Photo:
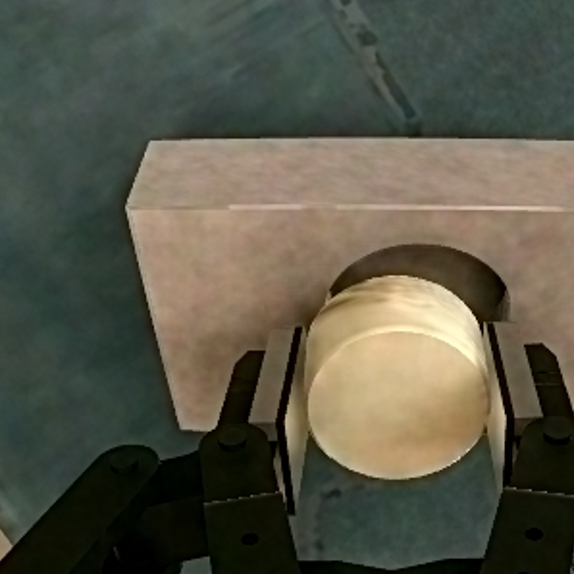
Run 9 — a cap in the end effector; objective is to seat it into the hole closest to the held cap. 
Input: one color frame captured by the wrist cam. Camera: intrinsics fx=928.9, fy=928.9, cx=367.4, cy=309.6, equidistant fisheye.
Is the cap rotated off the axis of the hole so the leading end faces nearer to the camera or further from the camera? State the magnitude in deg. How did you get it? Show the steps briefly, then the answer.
If it were straight, the cap would be seen about 47° from end-on
It's seen about 32° from end-on
Its rear end leans 47 - 32 = 15° nearer to the camera, so its leading end points further from the camera
=> 15 degrees further
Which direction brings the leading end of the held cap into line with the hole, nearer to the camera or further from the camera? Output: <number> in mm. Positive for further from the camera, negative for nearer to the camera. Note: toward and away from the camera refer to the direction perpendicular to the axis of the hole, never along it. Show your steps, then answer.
Leading end at (394, 355), hole at (418, 316)
Gap along the axis ≈ 12.1 mm
Pushed straight in, it lands at (395, 316)
Its miss has a component of 0.6 px further from the camera
Scale that way ≈ 3.19 px/mm
Offset = 0.6 / 3.19 = 0.2 mm
=> -0.2
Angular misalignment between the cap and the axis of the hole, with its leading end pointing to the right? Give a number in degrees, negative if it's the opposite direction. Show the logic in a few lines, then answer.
Leading end at (394, 355)
20 mm back along its center line: (397, 409)
If it were straight, that would be at (393, 428)
The difference has a component of 4.5 px to the right
At about 5.03 px/mm, that's 4.5 / 5.03 = 0.9 mm
Its rear end leans asin(0.9 / 20) = 3° that way, so its leading end points to the left
=> -3
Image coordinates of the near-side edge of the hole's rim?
(419, 243)
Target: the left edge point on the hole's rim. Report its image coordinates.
(324, 316)
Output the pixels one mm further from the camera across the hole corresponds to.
3.2
